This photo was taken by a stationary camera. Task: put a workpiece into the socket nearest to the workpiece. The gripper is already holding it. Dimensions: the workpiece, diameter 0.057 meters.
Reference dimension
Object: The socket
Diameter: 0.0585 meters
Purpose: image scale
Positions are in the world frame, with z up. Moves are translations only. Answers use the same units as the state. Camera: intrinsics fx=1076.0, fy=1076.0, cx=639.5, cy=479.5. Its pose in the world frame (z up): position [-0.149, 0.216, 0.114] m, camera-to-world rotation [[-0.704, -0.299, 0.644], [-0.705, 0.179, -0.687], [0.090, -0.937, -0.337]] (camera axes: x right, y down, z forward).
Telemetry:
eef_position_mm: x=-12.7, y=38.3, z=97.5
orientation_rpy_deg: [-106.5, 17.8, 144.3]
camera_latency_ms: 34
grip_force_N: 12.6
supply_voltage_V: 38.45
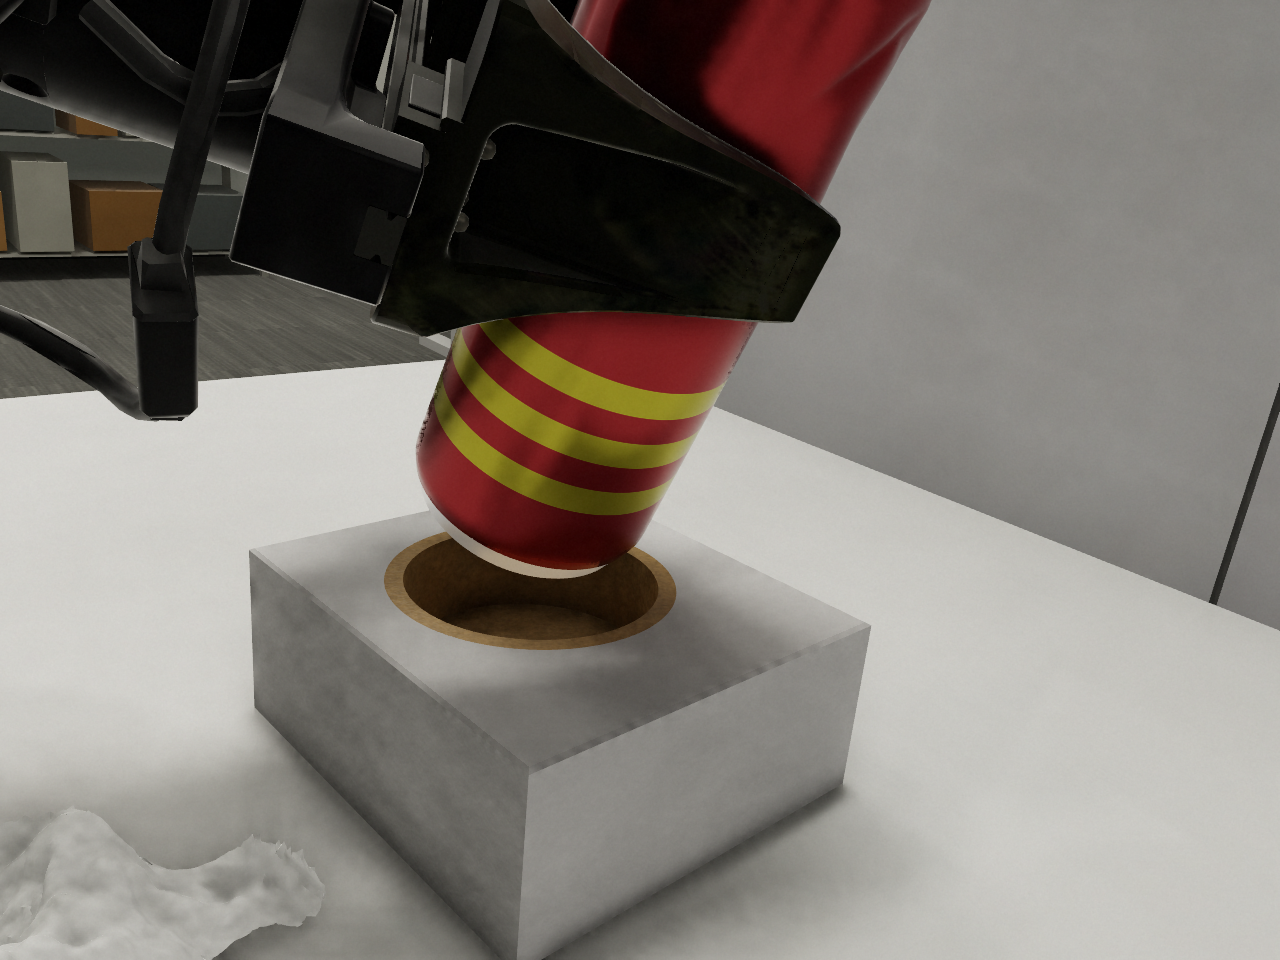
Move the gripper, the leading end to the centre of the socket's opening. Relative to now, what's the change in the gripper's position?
x=-12.1, y=5.7, z=-12.3
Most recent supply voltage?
38.45 V
